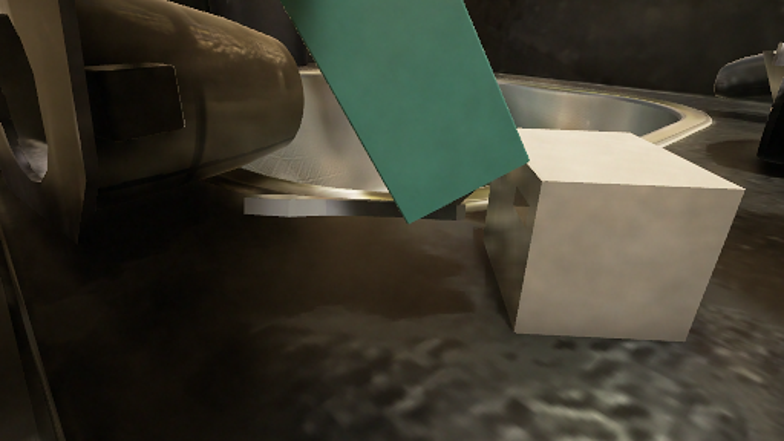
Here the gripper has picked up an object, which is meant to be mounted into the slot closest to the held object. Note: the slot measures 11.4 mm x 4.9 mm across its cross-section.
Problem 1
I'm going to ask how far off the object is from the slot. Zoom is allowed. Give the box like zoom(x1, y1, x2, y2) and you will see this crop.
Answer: zoom(280, 60, 640, 420)
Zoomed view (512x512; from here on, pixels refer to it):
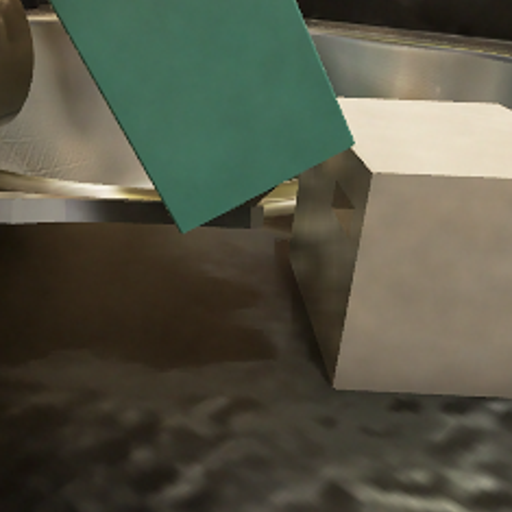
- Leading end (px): [262, 215]
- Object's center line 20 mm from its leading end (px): [121, 210]
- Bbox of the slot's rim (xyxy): [331, 179, 354, 238]
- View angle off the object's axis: 82 degrees
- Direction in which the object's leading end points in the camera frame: [1.00, 0.04, -0.02]
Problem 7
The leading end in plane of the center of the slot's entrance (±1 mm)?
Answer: No
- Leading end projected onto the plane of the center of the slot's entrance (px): [352, 219]
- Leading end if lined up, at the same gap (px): [257, 203]
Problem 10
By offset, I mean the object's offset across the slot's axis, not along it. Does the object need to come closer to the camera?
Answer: No.
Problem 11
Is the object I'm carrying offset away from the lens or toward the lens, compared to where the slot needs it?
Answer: It's offset toward the lens.
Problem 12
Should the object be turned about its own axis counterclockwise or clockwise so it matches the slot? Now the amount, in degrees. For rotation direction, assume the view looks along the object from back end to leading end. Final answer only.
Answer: 19 degrees clockwise
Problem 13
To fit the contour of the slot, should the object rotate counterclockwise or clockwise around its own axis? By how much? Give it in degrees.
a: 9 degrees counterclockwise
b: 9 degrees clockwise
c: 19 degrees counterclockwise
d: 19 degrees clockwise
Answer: d
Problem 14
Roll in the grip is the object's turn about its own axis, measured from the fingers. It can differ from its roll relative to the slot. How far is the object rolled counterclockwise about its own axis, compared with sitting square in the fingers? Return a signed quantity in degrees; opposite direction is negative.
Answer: 13
